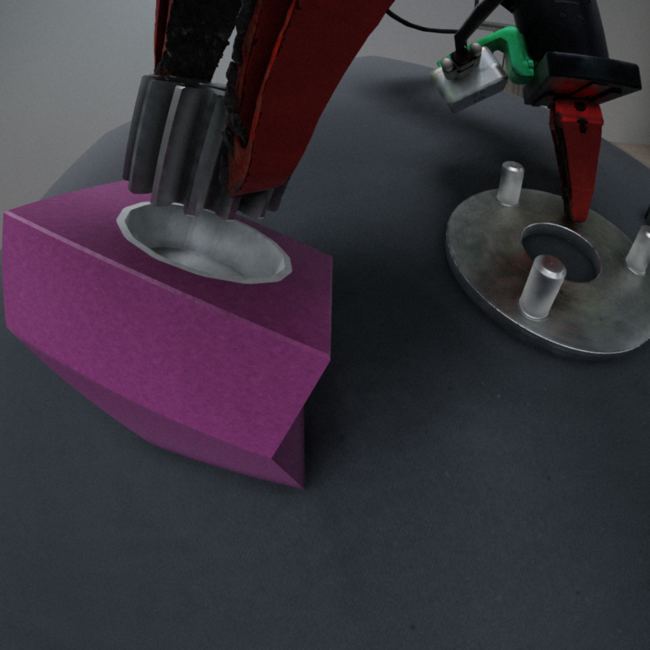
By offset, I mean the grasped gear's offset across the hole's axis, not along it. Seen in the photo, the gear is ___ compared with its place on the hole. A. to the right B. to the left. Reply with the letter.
B

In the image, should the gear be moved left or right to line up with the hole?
Right

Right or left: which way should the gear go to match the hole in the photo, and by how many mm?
Right, 5.8 mm

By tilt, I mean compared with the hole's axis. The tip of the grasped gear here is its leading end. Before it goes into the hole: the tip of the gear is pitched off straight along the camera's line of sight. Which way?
Away from the lens

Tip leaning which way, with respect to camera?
Away from the camera.

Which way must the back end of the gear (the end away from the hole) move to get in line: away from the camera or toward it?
Away from the camera

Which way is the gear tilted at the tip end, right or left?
Right
